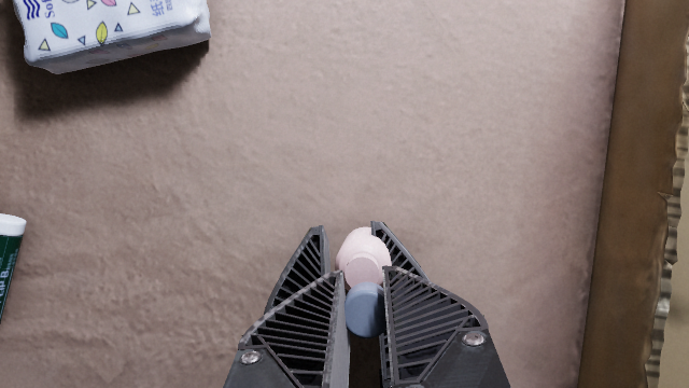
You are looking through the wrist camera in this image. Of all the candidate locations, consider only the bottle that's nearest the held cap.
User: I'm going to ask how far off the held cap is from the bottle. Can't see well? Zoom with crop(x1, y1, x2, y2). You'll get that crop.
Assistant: crop(280, 218, 450, 388)
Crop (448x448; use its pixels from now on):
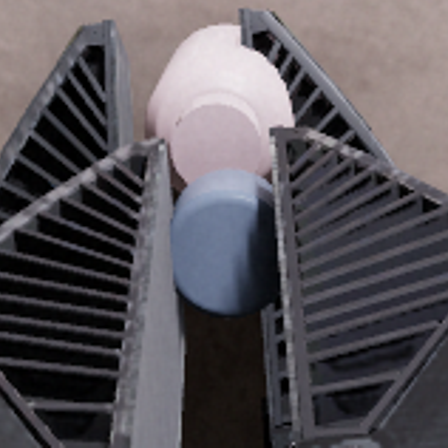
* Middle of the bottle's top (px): (216, 148)
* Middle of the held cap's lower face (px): (230, 227)
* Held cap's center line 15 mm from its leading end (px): (227, 256)
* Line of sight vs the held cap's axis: 12.7°
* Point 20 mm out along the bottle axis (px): (212, 178)
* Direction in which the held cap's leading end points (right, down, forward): [0.07, -0.02, 1.00]
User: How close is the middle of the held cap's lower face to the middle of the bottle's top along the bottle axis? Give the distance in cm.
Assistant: Can't tell exactly from nearly end-on: roughly 0.00 to 0.70 cm. A look from the side would settle it.
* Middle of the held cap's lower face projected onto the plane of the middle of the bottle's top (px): (230, 225)
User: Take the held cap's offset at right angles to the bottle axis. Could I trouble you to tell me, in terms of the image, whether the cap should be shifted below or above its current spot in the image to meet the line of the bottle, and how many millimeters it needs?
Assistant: Above, 9.8 mm
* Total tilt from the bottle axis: 0.6°
